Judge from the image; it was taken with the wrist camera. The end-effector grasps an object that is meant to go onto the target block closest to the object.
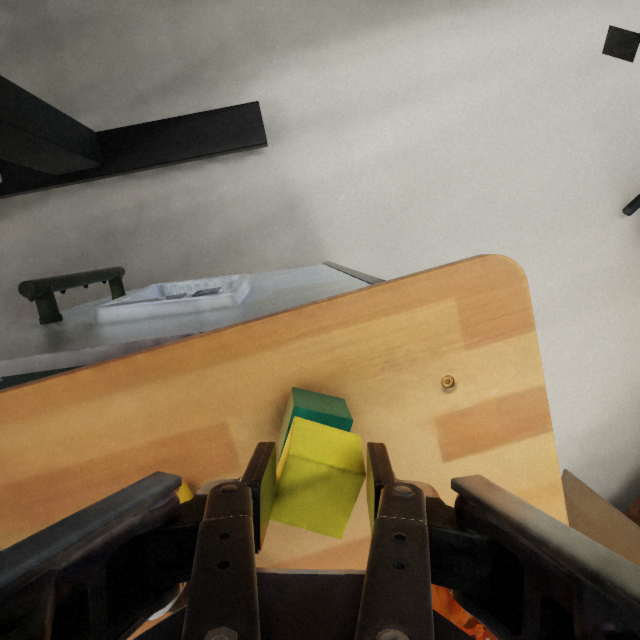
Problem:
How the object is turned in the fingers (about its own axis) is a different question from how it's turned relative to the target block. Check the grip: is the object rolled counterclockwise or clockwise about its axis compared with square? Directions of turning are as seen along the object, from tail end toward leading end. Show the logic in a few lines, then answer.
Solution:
Across its leading end, its midline runs from (284, 445) to (349, 464)
Square in the fingers, that would run from (283, 454) to (351, 454)
So it's rolled about 18° clockwise
Final answer: Clockwise
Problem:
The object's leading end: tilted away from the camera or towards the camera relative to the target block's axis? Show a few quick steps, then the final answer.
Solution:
If it were straight, the object would be seen about 28° from end-on
It's seen about 31° from end-on
Its tail end leans 31 - 28 = 3° away from the camera, so its leading end points towards the camera
Final answer: Towards
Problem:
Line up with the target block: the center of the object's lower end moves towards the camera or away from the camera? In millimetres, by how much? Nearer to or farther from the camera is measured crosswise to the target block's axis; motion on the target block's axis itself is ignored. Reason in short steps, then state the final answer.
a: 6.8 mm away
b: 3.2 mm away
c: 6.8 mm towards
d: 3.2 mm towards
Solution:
Leading end at (317, 454), target block at (315, 442)
Gap along the axis ≈ 18.2 mm
Pushed straight on, it lands at (314, 436)
Its miss has a component of 6.4 px towards the camera
Scale that way ≈ 1.99 px/mm
Offset = 6.4 / 1.99 = 3.2 mm
Final answer: b
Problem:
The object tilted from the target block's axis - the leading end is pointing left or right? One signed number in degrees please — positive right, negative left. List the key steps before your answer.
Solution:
Leading end at (317, 454)
20 mm back along its center line: (316, 483)
If it were straight, that would be at (321, 479)
The difference has a component of 6.0 px left
At about 2.62 px/mm, that's 6.0 / 2.62 = 2.3 mm
Its tail end leans asin(2.3 / 20) = 7° that way, so its leading end points right
Final answer: +7
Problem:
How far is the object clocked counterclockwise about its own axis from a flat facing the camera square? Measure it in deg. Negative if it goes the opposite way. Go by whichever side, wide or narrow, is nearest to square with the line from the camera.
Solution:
-15
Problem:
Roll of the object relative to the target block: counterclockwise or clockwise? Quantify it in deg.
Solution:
2° clockwise
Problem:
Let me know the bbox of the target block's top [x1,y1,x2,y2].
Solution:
[277, 406, 354, 476]
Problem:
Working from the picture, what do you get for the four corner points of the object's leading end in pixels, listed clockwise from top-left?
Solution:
(294, 415), (360, 434), (339, 492), (275, 473)
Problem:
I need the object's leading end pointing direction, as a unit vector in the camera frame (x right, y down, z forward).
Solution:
[0.02, -0.24, 0.97]
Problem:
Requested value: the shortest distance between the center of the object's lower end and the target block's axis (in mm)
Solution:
3.2
